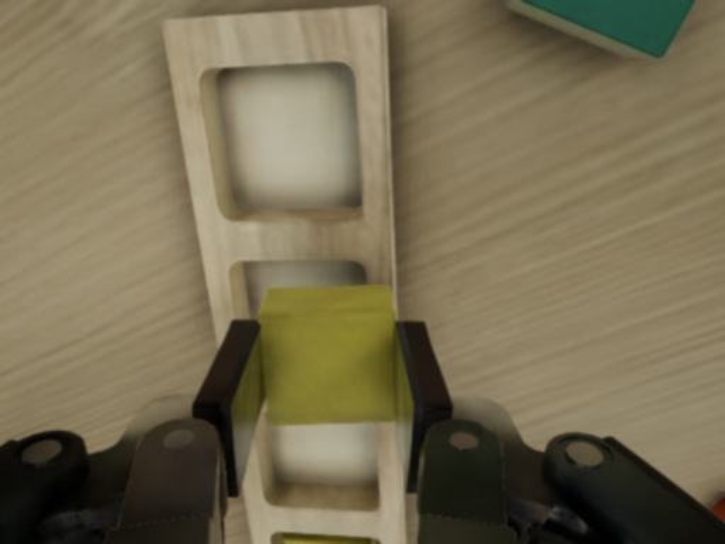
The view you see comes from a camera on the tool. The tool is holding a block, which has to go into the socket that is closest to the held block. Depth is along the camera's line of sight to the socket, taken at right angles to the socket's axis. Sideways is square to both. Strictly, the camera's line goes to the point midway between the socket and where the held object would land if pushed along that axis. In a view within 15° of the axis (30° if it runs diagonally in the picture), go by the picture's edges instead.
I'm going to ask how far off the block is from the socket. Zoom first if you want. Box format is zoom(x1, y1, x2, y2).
zoom(190, 150, 570, 530)
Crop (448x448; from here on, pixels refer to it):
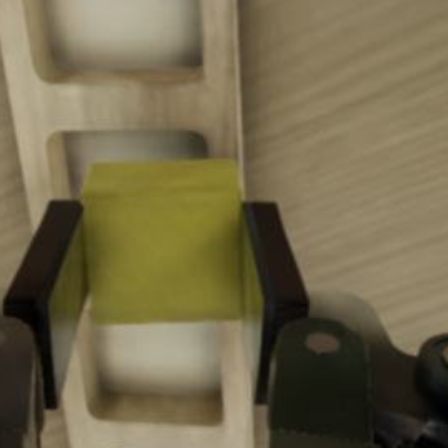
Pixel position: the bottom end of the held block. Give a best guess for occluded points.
(166, 222)
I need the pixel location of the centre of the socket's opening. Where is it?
(131, 205)
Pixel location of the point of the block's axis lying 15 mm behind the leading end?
(164, 257)
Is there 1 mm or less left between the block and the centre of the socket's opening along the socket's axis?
No
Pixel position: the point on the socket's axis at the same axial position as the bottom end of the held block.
(120, 229)
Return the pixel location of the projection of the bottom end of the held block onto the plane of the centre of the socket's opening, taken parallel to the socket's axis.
(175, 198)
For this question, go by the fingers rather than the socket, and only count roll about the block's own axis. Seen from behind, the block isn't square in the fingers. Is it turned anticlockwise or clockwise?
anticlockwise
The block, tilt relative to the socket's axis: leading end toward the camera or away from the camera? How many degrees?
Away, 4 deg
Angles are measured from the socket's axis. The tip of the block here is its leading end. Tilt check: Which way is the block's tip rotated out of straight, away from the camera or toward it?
The tip is rotated 4° away from the camera.
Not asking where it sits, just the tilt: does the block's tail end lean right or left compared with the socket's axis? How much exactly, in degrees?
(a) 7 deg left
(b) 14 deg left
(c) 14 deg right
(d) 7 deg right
d
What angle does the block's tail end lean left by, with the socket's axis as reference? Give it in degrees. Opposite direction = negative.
-7
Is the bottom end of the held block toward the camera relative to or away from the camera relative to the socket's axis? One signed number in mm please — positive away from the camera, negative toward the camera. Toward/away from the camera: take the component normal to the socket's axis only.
-6
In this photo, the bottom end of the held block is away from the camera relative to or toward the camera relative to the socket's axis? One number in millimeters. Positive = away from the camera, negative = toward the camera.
-6
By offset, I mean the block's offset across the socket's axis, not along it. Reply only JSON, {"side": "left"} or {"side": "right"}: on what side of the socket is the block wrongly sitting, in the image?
{"side": "right"}
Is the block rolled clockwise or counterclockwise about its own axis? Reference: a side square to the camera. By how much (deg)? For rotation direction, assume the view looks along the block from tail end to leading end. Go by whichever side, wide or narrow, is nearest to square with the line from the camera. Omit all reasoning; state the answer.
Counterclockwise, 7 deg
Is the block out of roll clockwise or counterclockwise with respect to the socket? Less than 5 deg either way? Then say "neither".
neither
